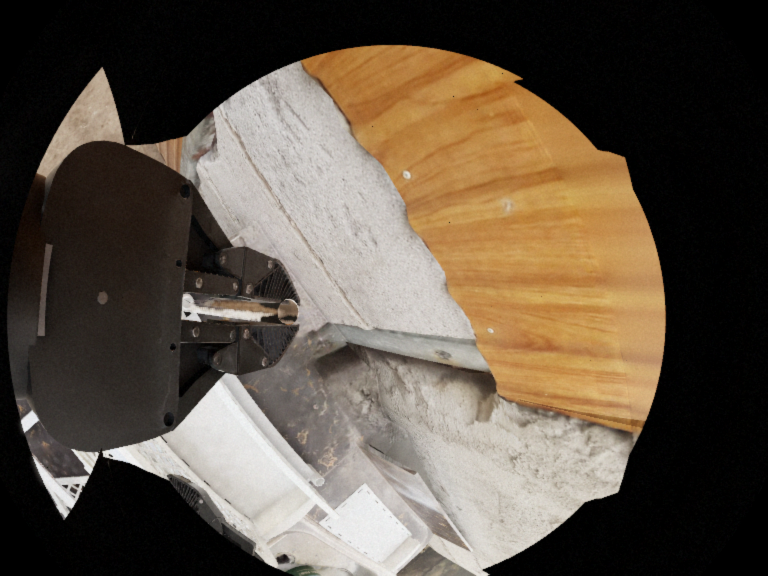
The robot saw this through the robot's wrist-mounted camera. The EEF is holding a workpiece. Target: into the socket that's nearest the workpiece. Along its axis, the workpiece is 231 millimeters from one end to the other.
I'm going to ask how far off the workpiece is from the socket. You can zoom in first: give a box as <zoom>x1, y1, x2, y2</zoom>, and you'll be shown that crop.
<zoom>160, 250, 260, 350</zoom>
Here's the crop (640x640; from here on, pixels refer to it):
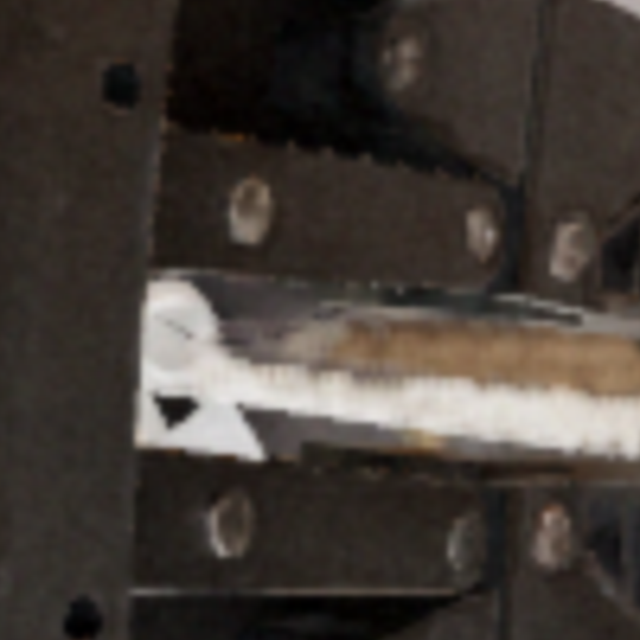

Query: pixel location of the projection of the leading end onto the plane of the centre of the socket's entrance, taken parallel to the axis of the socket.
(216,355)

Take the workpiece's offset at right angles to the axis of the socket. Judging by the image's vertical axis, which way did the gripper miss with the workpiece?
Down

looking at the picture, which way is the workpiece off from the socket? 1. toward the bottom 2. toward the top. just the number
1

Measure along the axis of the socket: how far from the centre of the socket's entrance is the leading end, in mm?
Can't tell exactly when looking along the axis: roughly 0 to 21 mm. A look from the side would help.

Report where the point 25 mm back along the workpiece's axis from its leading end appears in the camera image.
(249,361)

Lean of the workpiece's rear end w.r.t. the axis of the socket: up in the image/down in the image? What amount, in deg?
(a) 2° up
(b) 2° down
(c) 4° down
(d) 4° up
d

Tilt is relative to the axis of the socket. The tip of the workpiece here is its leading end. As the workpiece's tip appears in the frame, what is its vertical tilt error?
Tip tilted down

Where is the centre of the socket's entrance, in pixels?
(176,345)

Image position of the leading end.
(218,359)

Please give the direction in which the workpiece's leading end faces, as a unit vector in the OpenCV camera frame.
[-0.78, 0.04, 0.63]

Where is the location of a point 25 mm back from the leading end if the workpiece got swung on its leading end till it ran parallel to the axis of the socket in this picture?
(225,371)

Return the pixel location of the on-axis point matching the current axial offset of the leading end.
(177,348)

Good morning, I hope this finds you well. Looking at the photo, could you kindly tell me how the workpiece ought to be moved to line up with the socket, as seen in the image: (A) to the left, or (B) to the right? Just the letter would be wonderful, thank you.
A

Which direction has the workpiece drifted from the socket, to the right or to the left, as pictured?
It has drifted to the right.
